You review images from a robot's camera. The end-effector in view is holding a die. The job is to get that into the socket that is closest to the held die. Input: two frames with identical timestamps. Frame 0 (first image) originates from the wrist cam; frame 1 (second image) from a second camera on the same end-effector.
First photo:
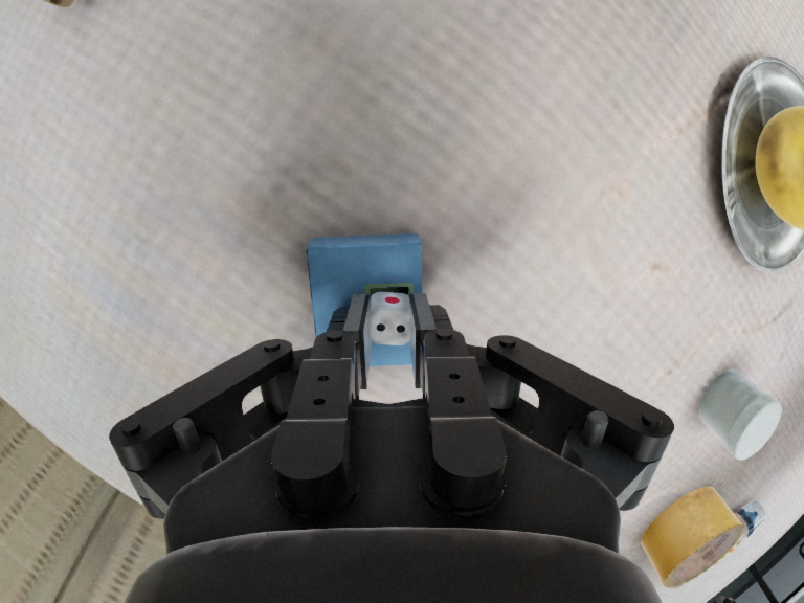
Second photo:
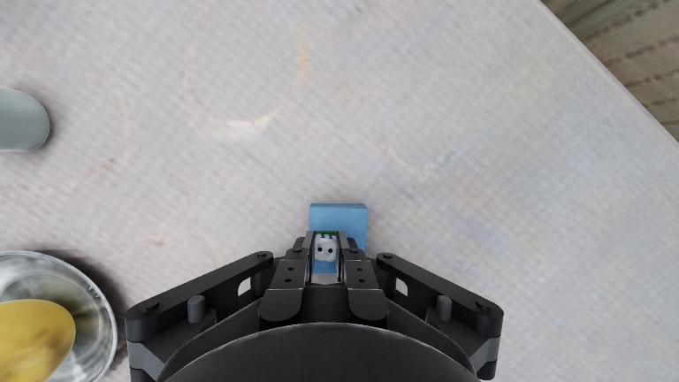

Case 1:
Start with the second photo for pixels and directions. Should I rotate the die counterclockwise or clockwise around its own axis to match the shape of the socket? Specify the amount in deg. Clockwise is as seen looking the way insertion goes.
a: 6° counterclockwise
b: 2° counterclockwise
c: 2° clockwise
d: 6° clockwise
a

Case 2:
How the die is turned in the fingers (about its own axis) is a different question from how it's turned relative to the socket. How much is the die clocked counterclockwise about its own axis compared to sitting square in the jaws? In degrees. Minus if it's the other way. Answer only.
-6

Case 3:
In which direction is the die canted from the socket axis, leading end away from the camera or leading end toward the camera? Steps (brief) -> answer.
Leading end at [325, 244]
10 mm back along its center line: [325, 248]
If it were straight, that would be at [325, 249]
The difference has a component of 1.2 px toward the camera
At about 1.28 px/mm, that's 1.2 / 1.28 = 0.9 mm
Its rear end leans asin(0.9 / 10) = 5° that way, so its leading end points away from the camera
=> Away

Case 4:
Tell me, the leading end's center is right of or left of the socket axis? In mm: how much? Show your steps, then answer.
Leading end at [325, 244], socket at [325, 242]
Gap along the axis ≈ 3.2 mm
Pushed straight in, it lands at [325, 242]
Its miss has a component of 0.1 px left
Scale that way ≈ 1.23 px/mm
Offset = 0.1 / 1.23 = 0.1 mm
=> Left, 0.1 mm

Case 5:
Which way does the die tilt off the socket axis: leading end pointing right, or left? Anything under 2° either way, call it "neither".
neither
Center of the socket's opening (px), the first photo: [389, 306]
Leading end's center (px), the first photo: [390, 309]
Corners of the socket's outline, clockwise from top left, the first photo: [368, 288], [409, 286], [410, 323], [370, 325]
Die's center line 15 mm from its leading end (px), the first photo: [390, 327]
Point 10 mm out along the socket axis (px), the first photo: [390, 315]
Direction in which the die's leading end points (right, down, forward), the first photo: [-0.04, -0.45, 0.89]
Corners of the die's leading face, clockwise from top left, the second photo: [316, 233], [337, 235], [334, 255], [314, 253]
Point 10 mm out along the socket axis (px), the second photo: [325, 247]
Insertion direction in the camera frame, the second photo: [-0.04, -0.12, 0.99]
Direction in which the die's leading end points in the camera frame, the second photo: [-0.05, -0.02, 1.00]
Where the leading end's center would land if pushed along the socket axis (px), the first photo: [390, 306]

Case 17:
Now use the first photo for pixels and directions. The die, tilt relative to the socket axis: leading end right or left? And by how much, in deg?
0°
